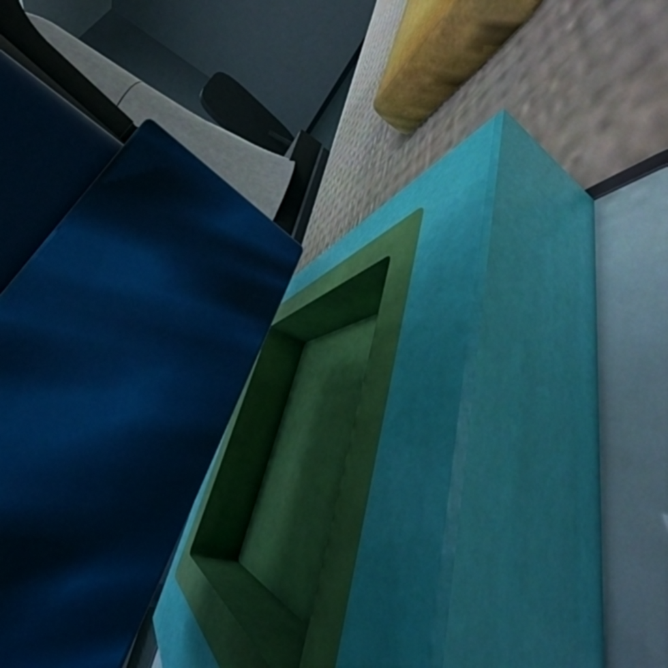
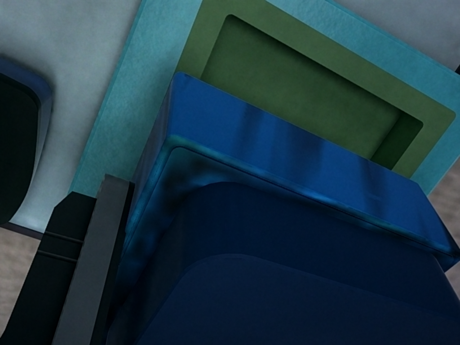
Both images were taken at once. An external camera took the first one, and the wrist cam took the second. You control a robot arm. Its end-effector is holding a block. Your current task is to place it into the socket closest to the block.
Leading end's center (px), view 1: (132, 446)
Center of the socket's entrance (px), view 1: (272, 430)
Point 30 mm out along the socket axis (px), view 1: (141, 389)
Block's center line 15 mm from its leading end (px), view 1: (35, 415)
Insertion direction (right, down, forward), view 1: [0.83, 0.39, 0.41]
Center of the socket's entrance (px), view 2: (278, 165)
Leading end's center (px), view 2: (245, 223)
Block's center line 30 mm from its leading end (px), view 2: (257, 324)
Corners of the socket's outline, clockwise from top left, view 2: (229, 13), (427, 120), (314, 276), (136, 209)
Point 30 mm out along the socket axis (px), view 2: (298, 213)
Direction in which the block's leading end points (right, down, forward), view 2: [-0.05, -0.62, 0.79]
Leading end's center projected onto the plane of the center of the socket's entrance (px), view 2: (237, 177)
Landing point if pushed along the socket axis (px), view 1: (273, 481)

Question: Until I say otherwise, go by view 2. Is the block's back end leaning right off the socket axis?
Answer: No

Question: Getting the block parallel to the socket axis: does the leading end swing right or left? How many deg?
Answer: Left, 4.4 degrees

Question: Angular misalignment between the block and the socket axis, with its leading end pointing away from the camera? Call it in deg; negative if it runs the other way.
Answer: -11.4

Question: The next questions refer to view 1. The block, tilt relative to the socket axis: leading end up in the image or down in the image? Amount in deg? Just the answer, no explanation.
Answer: Down, 4.8 degrees

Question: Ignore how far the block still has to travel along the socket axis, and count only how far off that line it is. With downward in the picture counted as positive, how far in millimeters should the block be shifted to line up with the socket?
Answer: -10.1 mm

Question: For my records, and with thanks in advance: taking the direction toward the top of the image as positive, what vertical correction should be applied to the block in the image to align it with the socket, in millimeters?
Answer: +10.1 mm

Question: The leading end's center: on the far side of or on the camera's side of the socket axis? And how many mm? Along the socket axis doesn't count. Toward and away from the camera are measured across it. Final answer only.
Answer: Camera's side, 9.7 mm

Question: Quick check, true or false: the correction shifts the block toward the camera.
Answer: False
